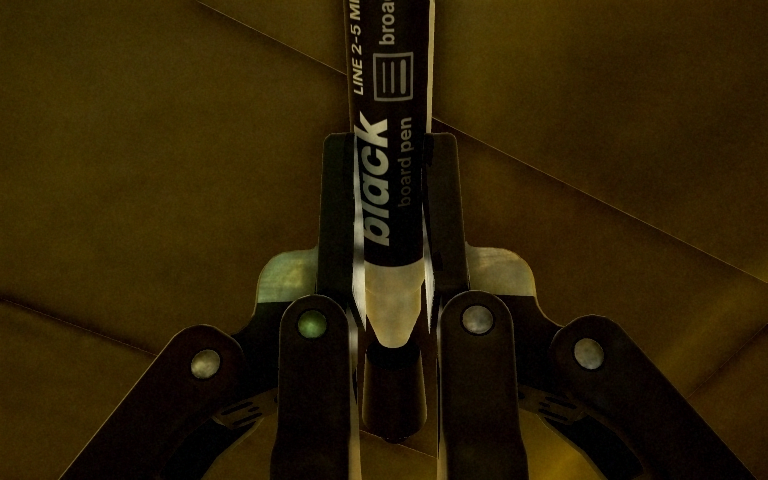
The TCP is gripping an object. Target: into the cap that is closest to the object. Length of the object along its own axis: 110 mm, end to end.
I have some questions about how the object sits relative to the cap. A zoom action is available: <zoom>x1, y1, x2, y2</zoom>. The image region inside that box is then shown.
<zoom>260, 130, 530, 400</zoom>
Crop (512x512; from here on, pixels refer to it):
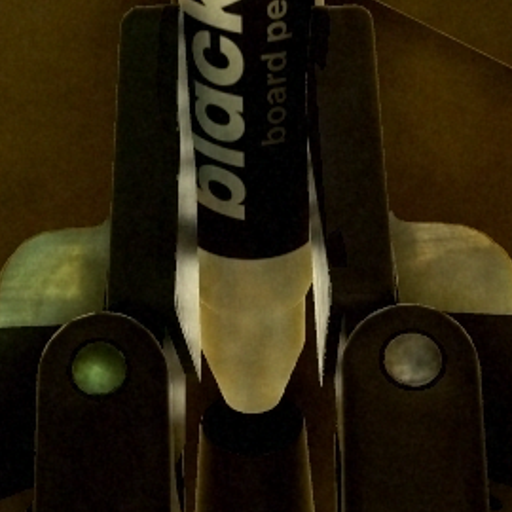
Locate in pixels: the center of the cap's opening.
[252, 422]
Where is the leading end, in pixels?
[252, 394]
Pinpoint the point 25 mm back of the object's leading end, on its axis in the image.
[250, 245]
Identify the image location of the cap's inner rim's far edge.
[251, 391]
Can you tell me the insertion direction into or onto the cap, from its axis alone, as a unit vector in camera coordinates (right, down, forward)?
[0.02, 0.87, 0.50]
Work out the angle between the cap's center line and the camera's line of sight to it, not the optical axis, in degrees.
50
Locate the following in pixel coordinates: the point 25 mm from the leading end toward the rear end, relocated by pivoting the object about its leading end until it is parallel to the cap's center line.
[249, 243]
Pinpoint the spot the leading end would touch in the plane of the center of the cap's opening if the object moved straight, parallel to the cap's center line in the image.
[253, 433]
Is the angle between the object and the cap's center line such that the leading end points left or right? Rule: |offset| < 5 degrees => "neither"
neither
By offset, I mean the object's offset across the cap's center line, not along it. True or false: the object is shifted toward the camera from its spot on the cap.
True
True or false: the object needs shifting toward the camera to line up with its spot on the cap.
False
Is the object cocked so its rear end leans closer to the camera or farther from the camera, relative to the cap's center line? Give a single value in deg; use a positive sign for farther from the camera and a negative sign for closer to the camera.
-1
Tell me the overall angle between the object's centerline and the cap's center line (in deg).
2
